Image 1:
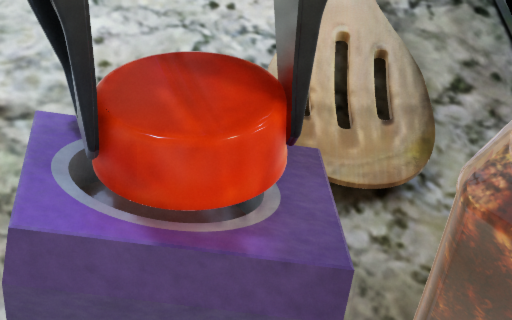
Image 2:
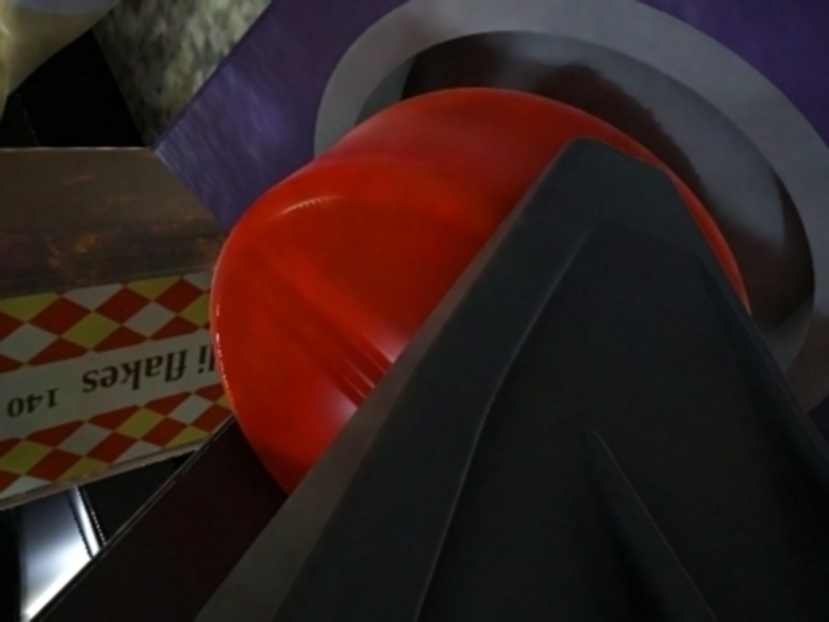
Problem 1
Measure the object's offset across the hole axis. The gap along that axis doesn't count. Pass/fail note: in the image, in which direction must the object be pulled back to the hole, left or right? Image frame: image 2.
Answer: Right
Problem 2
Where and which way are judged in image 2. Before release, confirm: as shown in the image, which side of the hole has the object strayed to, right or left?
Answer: Left
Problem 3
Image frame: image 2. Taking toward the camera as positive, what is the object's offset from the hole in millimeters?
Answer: -6.0 mm
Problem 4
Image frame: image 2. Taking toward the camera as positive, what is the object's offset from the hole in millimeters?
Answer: -6.0 mm
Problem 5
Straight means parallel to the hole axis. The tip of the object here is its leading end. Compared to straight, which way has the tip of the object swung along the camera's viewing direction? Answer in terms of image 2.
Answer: Away from the camera
